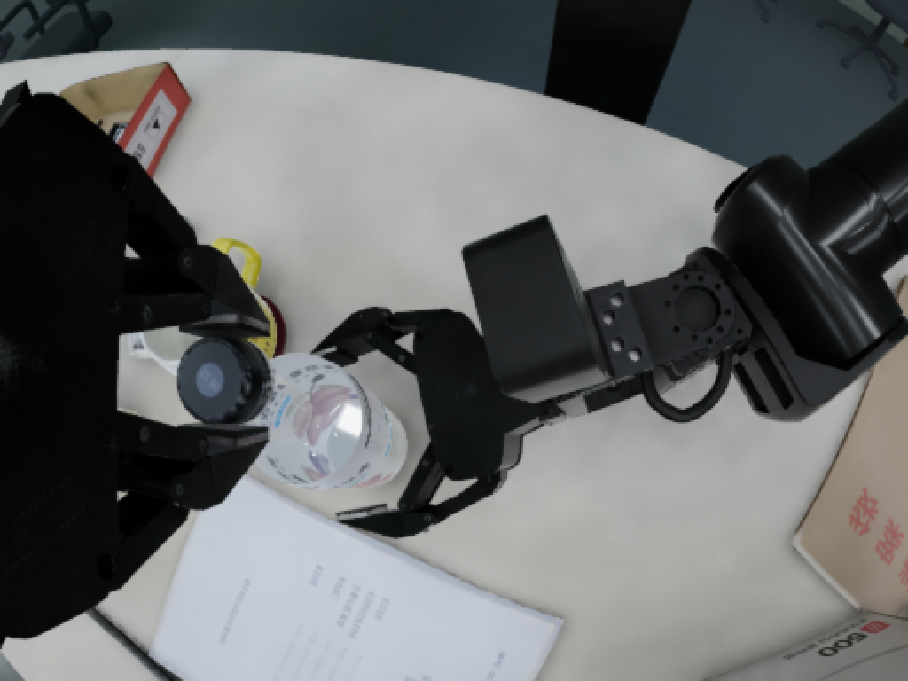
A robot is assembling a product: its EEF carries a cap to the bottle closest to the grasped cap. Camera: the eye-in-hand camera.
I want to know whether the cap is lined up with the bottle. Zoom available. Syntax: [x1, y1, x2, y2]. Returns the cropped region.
[160, 320, 340, 500]
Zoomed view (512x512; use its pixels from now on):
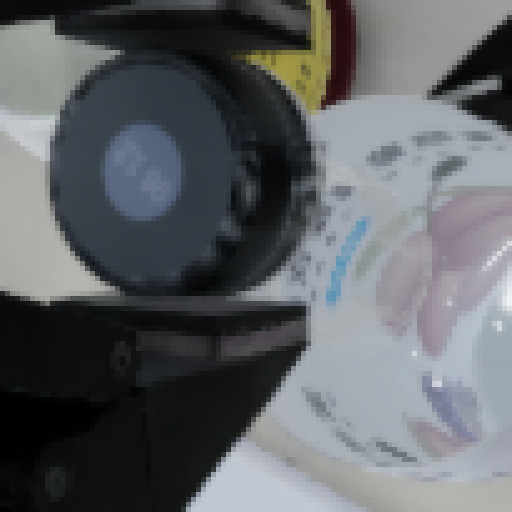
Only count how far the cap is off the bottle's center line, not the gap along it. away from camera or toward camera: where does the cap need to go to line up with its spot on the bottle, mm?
toward camera, 6.5 mm
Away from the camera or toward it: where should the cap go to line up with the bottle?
Toward it
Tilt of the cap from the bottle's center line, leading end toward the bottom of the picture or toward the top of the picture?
up
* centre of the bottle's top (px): [296, 239]
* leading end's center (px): [219, 175]
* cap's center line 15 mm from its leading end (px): [164, 172]
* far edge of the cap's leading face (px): [126, 133]
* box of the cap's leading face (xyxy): [120, 56, 326, 296]
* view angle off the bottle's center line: 27 degrees
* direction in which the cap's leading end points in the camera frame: [0.02, 0.11, 0.99]
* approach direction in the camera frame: [0.04, 0.30, 0.95]
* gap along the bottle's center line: 15.8 mm
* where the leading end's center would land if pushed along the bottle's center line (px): [269, 200]
